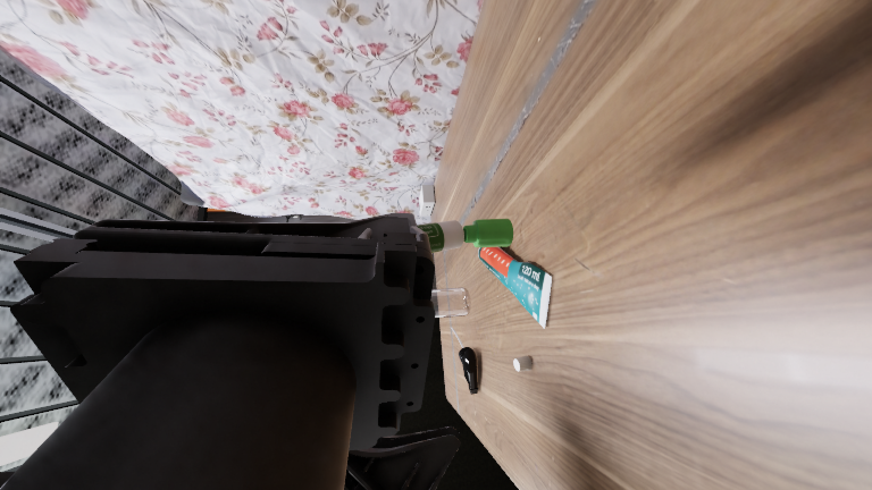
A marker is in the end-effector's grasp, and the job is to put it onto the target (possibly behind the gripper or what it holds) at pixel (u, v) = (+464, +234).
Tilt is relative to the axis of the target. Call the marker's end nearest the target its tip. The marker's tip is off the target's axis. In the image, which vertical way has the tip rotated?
Up

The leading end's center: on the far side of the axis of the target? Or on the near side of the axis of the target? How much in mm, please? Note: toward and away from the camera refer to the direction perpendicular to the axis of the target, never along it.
Unclear from this view: probably between 2.0 mm to the near side and 10.0 mm to the far side. I'd look again from closer, or from another side.

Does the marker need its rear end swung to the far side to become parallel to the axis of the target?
Yes

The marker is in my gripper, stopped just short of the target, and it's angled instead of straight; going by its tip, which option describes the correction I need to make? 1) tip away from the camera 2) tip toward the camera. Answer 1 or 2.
2

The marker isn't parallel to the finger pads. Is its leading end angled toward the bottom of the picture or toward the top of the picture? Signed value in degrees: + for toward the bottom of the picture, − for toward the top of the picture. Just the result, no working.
0
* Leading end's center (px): (456, 234)
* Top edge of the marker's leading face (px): (454, 220)
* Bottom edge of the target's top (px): (465, 243)
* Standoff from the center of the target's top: 4.3 mm
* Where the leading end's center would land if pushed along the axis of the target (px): (463, 233)
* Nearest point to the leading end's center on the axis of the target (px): (457, 234)
